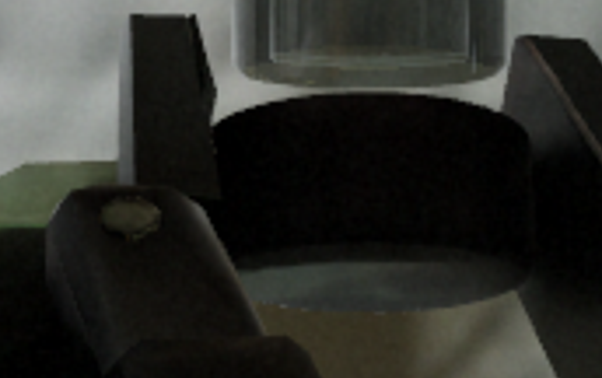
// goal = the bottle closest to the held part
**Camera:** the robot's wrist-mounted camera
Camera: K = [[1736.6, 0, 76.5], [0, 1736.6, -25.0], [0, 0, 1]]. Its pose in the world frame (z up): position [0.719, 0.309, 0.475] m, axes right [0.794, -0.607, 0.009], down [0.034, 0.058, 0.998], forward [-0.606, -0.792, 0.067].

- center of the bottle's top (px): [367, 73]

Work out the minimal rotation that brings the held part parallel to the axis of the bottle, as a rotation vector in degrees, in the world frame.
[23, -14, 0]

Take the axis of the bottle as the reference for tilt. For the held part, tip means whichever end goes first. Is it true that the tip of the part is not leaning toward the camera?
Yes

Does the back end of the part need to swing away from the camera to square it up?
Yes

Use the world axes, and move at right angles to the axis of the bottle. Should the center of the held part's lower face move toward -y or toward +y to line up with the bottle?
+y

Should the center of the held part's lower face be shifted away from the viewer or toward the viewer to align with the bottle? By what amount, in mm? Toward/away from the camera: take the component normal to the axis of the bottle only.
Can't tell exactly from this view: probably between 12.0 mm toward and 1.0 mm toward. I'd look again from closer, or from another side.
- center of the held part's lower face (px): [362, 144]
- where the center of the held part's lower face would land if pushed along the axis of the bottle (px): [362, 69]

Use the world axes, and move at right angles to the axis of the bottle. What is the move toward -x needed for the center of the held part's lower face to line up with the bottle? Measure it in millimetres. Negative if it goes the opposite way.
-1.7

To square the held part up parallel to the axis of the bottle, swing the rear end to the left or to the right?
left

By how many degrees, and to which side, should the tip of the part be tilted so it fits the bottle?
2° to the right

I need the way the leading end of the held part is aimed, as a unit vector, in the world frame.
[-0.24, -0.39, -0.89]
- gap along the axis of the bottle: 7.0 mm
